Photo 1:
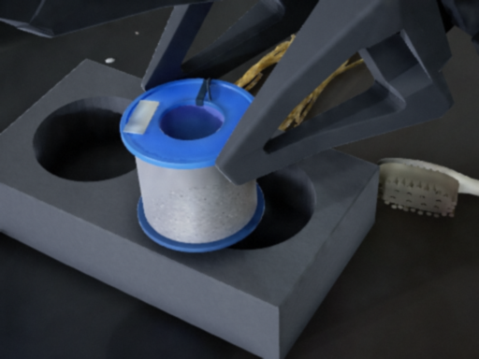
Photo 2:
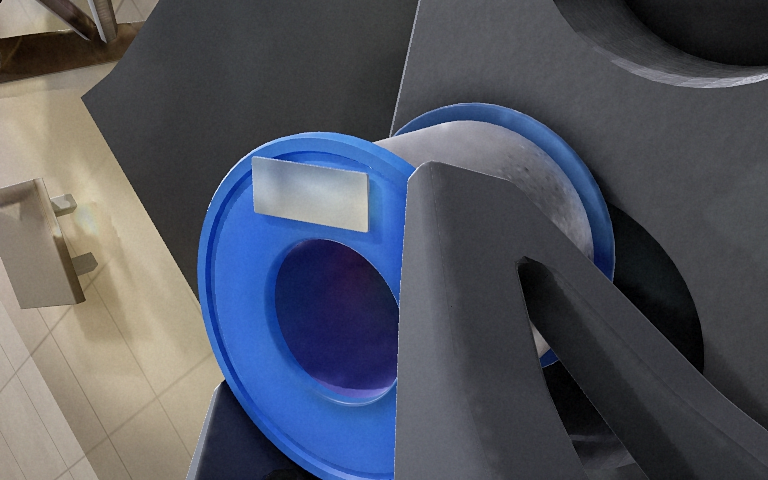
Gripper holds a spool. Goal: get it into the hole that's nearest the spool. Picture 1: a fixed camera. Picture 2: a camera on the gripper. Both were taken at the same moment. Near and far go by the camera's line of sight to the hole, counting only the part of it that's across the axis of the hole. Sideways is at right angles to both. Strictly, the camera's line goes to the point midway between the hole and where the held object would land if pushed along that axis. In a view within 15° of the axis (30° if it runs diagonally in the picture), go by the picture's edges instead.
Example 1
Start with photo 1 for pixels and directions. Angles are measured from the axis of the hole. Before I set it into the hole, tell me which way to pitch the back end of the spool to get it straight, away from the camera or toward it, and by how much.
Toward the camera by 4°
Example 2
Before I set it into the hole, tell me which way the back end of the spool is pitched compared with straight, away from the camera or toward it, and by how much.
Away from the camera by 4°
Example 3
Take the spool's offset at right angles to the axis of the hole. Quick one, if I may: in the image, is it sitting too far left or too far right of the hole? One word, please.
left
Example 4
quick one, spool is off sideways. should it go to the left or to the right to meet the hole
to the right
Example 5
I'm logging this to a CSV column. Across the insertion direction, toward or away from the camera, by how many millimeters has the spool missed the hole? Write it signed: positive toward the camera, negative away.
6.6
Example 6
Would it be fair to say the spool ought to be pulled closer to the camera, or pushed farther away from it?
pushed
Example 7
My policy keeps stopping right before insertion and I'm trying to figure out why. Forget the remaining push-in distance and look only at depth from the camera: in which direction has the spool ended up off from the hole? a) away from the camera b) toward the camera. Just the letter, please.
b
